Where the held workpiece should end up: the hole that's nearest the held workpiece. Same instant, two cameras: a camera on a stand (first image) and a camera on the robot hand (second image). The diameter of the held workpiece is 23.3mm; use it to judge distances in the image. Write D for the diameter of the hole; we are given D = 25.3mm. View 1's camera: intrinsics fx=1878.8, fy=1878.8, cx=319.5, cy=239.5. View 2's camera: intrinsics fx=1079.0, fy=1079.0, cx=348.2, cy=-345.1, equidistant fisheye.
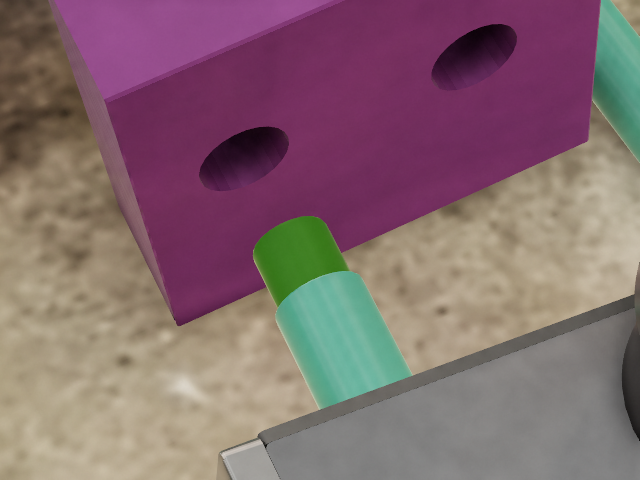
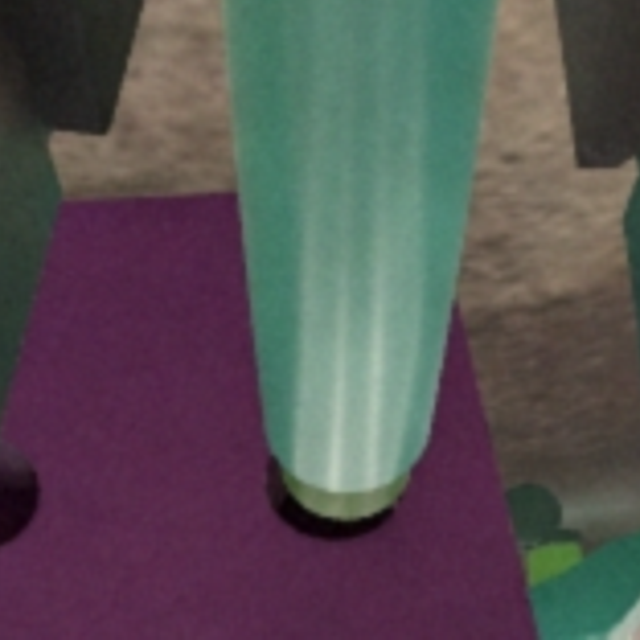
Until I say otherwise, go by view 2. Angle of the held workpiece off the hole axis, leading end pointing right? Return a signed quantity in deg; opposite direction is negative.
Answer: -0.7
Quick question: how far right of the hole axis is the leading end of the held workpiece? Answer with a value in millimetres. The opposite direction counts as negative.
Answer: +1.9
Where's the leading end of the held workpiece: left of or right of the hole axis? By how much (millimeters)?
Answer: right, 1.9 mm
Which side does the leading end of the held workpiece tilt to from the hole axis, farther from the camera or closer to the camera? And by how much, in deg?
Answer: closer, 2.2 degrees
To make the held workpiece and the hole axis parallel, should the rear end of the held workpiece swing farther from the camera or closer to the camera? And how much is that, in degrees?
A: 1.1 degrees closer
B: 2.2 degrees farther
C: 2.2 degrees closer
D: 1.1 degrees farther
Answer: C
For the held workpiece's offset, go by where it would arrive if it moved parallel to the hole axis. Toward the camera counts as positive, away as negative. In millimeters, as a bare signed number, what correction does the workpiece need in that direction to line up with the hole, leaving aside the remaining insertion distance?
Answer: -8.1
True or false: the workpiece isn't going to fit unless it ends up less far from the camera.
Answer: False
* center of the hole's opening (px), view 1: (244, 159)
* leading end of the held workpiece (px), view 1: (288, 239)
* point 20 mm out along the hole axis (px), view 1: (276, 219)
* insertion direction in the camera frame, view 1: [-0.43, -0.78, 0.47]
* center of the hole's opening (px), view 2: (334, 479)
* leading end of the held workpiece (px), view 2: (345, 465)
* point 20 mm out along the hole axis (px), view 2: (333, 444)
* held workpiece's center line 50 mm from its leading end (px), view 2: (350, 320)
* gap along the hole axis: 31.2 mm
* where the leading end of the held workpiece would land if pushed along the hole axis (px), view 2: (346, 517)
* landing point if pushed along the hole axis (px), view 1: (237, 144)
